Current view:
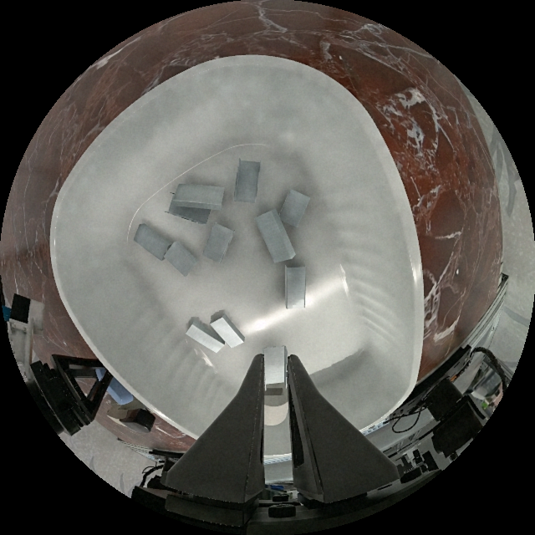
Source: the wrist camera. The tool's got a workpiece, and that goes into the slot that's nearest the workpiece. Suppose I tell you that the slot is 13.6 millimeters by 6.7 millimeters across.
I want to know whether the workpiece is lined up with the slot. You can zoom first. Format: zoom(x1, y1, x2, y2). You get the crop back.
zoom(220, 350, 320, 450)
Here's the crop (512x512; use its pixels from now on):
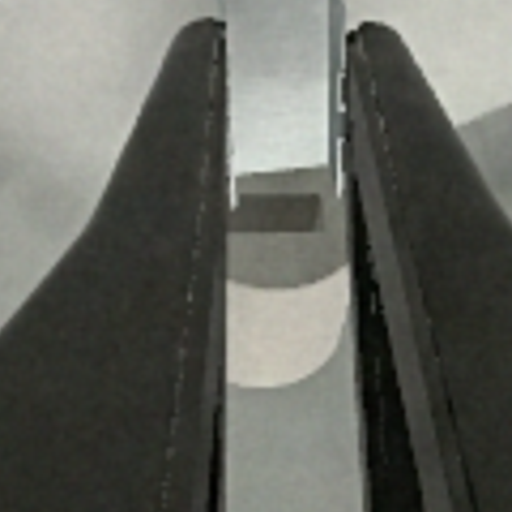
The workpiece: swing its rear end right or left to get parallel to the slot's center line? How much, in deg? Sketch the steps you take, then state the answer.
Leading end at (283, 184)
20 mm back along its center line: (280, 65)
If it were straight, that would be at (297, 76)
The difference has a component of 18.2 px left
At about 9.29 px/mm, that's 18.2 / 9.29 = 2.0 mm
Its rear end leans asin(2.0 / 20) = 6° that way, so its leading end points right
Final answer: Right, 6°
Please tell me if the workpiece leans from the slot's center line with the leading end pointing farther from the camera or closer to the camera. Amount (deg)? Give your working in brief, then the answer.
If it were straight, the workpiece would be seen about 37° from end-on
It's seen about 42° from end-on
Its rear end leans 42 - 37 = 5° farther from the camera, so its leading end points closer to the camera
Final answer: Closer, 5°
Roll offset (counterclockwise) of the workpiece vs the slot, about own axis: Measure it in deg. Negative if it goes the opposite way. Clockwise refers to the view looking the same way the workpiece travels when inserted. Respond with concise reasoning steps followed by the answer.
Across its leading end, its midline runs from (229, 190) to (337, 177)
Matched to the slot, that would run from (229, 187) to (337, 180)
So it's rolled about 4° counterclockwise
Final answer: 4
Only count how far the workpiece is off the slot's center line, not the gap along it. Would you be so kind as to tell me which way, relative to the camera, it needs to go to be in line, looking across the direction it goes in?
Away from the camera
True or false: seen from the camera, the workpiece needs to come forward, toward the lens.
False
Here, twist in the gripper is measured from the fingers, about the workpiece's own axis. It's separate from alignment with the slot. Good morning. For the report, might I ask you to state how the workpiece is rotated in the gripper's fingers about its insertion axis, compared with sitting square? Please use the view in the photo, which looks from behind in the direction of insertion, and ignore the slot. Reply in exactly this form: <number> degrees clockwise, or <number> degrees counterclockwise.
6 degrees counterclockwise
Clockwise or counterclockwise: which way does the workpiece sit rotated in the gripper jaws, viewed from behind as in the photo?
Counterclockwise
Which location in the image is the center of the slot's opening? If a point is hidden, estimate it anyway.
(273, 213)
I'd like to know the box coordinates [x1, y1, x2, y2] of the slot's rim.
[223, 193, 325, 232]
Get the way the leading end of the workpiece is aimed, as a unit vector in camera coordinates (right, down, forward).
[0.04, 0.98, 0.20]
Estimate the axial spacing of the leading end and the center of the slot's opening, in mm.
15.8 mm
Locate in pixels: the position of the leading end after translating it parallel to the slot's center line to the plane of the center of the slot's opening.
(274, 251)
